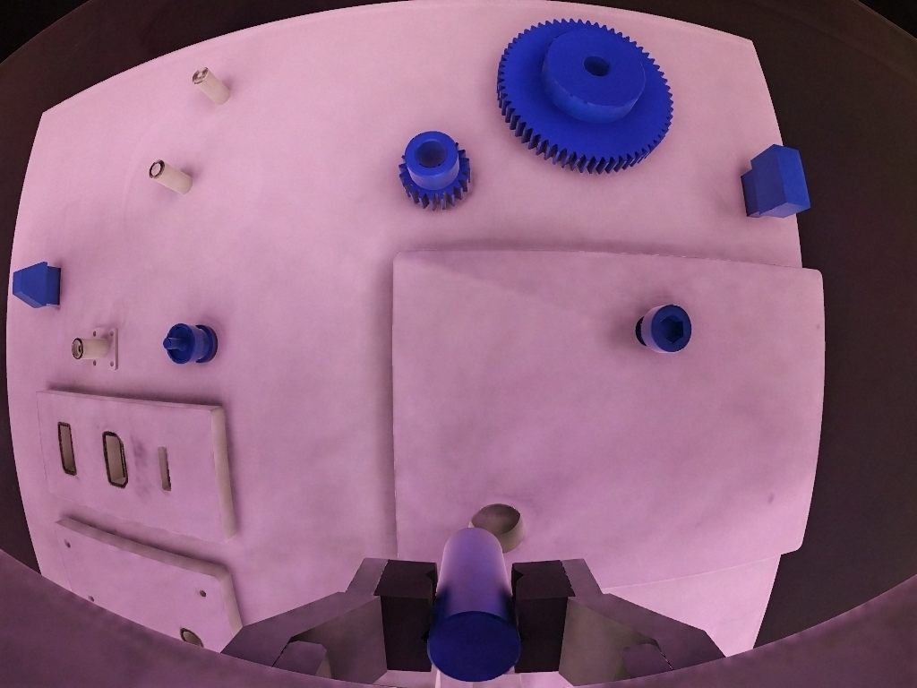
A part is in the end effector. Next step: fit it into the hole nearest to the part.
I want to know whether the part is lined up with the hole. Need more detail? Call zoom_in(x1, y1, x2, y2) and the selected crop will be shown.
zoom_in(350, 428, 610, 688)
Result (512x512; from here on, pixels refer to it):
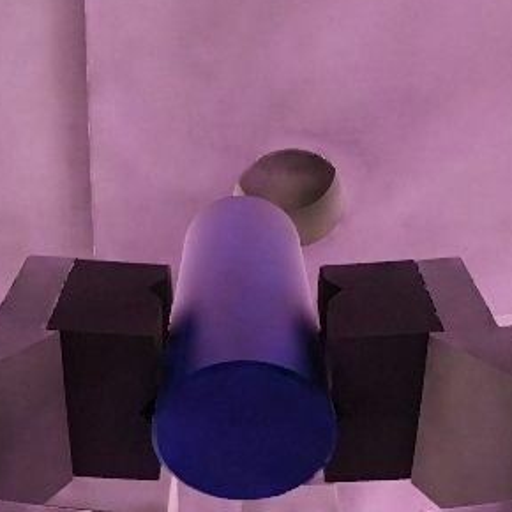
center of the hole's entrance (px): [289, 200]
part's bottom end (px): [242, 247]
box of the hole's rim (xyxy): [234, 149, 345, 248]
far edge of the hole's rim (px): [291, 248]
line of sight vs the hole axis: 25°
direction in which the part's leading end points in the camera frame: [0.03, 0.12, 0.99]
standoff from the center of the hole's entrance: 10.7 mm
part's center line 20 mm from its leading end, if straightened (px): [241, 322]
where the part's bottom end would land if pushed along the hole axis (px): [242, 215]

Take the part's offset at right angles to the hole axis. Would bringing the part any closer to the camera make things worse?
No

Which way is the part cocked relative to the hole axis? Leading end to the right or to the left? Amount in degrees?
1° left

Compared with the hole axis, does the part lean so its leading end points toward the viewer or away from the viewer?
away
